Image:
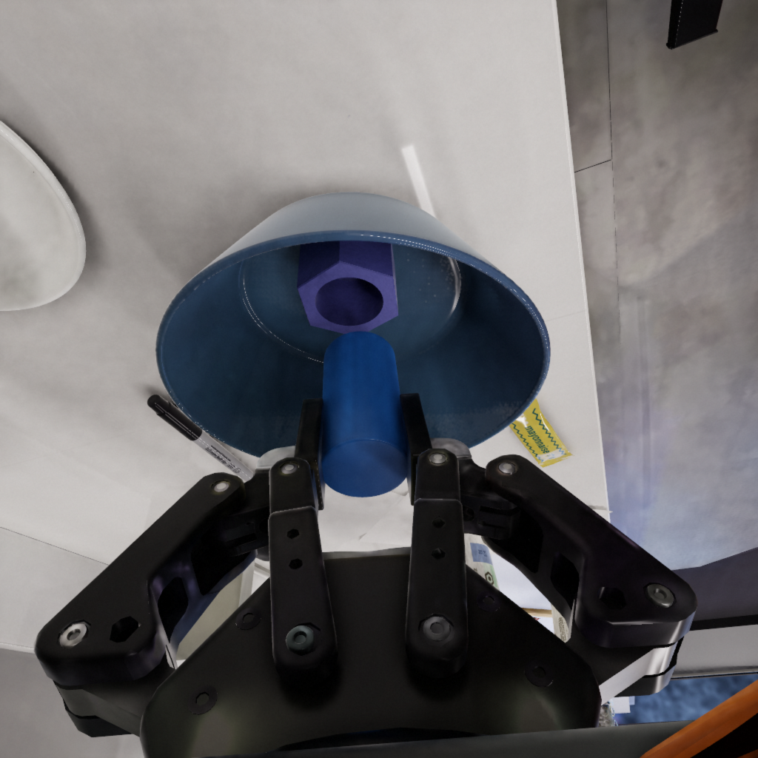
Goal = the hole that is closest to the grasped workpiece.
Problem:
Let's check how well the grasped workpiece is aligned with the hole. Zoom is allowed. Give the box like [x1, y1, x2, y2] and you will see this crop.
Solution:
[190, 170, 540, 520]
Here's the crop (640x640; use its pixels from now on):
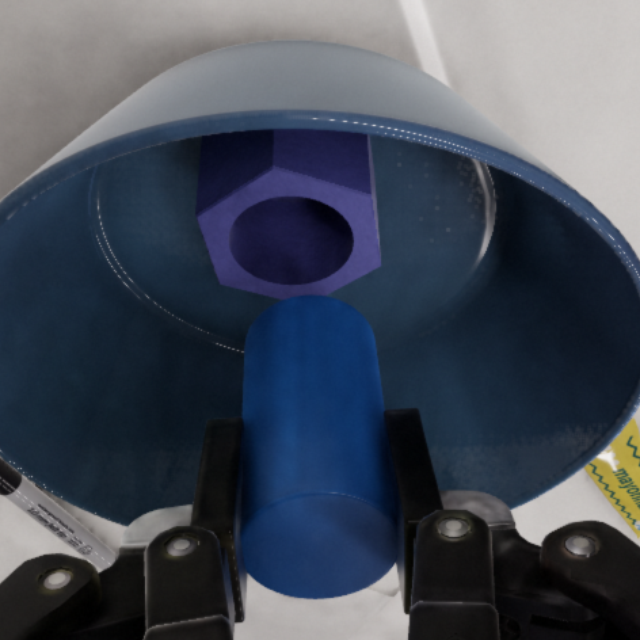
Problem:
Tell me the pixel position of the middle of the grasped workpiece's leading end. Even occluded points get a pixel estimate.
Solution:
[310, 347]
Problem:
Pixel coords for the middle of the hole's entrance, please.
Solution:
[291, 242]
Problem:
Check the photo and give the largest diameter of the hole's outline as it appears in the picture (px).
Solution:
125
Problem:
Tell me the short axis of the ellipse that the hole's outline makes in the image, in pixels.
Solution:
88
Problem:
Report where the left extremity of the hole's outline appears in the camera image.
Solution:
[228, 242]
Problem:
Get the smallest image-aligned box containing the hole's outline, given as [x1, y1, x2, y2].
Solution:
[228, 196, 353, 284]
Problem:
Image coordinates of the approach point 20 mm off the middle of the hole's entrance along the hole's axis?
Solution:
[291, 305]
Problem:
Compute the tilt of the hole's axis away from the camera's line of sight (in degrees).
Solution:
45
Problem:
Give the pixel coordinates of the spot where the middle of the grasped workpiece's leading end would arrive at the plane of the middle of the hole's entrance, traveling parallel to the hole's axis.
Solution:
[309, 252]
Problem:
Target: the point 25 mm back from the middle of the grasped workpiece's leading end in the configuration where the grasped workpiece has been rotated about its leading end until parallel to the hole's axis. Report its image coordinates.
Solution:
[311, 439]
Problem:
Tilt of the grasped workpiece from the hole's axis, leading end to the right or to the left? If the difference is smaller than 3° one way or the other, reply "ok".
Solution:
ok
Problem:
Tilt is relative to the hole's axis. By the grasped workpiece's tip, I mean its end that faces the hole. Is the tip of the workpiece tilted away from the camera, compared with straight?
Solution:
Yes
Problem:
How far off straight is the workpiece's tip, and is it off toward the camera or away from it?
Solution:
14°, away from the camera
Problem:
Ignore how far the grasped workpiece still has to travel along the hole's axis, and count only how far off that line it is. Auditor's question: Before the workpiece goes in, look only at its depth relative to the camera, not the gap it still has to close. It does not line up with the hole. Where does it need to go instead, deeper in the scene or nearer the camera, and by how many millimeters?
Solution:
Nearer the camera, 3.4 mm
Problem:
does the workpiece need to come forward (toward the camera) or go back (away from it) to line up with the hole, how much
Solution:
forward, 3.4 mm
